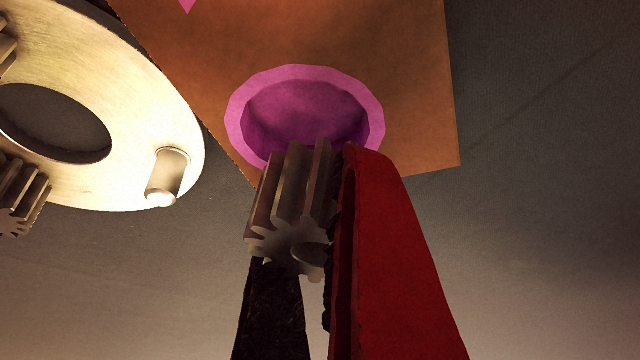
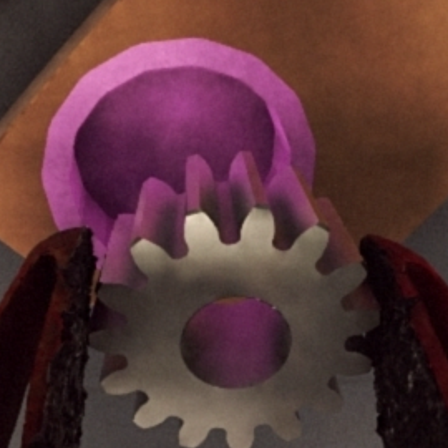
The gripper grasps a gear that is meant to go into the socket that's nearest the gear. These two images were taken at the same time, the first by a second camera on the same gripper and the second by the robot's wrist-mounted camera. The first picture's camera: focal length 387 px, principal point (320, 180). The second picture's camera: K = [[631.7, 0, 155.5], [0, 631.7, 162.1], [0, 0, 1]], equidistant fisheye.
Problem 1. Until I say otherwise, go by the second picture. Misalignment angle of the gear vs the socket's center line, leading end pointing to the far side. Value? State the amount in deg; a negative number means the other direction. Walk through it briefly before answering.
If it were straight, the gear would be seen about 33° from end-on
It's seen about 27° from end-on
Its rear end leans 33 - 27 = 6° to the near side, so its leading end points to the far side
Answer: 6
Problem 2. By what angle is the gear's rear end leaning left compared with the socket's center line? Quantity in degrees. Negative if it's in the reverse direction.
4
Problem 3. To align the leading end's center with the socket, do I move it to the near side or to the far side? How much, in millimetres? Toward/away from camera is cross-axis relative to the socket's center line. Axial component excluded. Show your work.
The second picture: leading end at (227, 265), socket at (181, 175)
The first picture: leading end at (330, 181), socket at (305, 131)
Let g be the gap along the axis, d the offset away from the second picture's camera, and s the offset to the right in the second picture
s ≈ 4.5 mm
In the second picture it looks 17.2 mm out along the axis: 0.41 g + 0.91 d - 0.04 s = 17.2
In the first picture it looks 15.1 mm out along the axis: 0.7 g + 0.13 d - 0.7 s = 15.1
Solving: g = 24.6 mm, d = 8.0 mm
Answer: 8.0 mm to the near side
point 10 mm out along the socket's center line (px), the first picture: (303, 152)
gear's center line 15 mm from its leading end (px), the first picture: (323, 223)
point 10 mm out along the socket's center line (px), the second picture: (185, 196)
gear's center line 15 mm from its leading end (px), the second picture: (232, 308)
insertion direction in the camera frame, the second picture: [-0.05, -0.38, 0.92]
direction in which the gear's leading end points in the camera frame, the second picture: [0.05, -0.29, 0.96]
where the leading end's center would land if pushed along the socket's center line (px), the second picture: (210, 204)
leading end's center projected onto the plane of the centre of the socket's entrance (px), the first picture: (330, 127)
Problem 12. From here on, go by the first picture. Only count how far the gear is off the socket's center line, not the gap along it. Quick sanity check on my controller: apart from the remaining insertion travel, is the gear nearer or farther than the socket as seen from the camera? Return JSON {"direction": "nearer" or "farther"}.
{"direction": "nearer"}
